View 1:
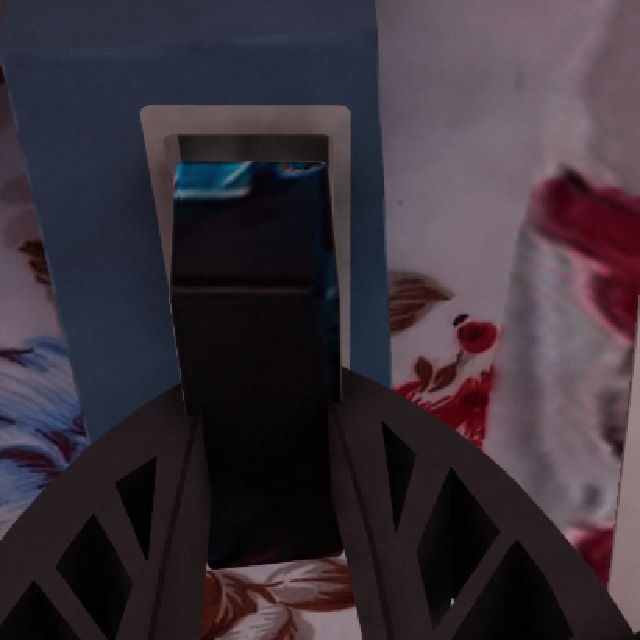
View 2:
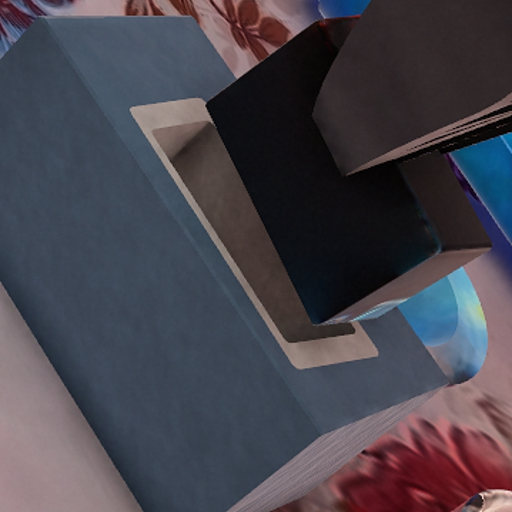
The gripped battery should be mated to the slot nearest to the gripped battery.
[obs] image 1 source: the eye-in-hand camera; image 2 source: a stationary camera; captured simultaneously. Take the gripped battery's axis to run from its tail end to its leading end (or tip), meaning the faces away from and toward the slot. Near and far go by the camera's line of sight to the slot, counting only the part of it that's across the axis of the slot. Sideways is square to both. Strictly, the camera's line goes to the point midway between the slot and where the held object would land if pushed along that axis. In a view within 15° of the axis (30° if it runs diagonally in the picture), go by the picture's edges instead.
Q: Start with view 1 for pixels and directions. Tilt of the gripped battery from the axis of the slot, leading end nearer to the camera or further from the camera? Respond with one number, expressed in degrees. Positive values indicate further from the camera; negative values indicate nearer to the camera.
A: +8
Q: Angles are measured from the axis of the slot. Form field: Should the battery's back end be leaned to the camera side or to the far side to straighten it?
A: The back end should be leaned 8° to the far side.
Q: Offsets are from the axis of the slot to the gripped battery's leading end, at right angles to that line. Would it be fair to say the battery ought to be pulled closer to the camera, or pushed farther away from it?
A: pushed
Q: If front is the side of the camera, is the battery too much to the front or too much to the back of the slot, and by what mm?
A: Too much to the front, 2 mm.
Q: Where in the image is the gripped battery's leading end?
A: [264, 293]
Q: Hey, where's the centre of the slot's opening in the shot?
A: [261, 260]
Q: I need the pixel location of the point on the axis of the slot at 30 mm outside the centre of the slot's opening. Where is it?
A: [266, 442]
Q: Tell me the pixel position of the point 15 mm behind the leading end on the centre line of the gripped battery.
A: [267, 372]
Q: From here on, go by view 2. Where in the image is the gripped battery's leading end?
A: [284, 211]
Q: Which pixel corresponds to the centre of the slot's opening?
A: [249, 230]
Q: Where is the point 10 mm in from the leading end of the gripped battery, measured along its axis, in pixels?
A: [329, 181]
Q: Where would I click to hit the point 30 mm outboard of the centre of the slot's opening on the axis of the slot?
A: [372, 118]
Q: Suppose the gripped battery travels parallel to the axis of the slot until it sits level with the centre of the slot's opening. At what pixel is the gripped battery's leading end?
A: [254, 239]
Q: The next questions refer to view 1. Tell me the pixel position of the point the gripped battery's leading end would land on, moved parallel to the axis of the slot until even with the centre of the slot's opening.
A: [263, 250]
